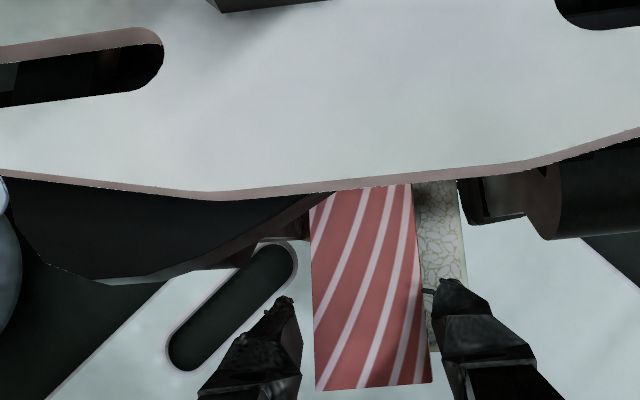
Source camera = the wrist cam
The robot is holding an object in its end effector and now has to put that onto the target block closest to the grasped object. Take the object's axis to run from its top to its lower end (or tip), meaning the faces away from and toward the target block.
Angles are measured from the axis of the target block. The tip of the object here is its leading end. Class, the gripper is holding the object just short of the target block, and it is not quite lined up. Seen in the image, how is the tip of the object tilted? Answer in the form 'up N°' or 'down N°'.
down 5°
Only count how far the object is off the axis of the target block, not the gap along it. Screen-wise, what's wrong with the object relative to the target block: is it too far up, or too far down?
It's too far down on the screen.
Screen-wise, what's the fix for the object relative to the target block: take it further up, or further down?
Take it further up on the screen.
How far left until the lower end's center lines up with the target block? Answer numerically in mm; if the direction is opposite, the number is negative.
-5
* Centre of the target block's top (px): (390, 214)
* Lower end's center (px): (367, 229)
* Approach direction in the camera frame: [0.19, 0.24, 0.95]
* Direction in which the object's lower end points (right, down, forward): [0.20, 0.33, 0.92]
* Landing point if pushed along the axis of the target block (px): (370, 235)
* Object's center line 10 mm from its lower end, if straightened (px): (362, 221)
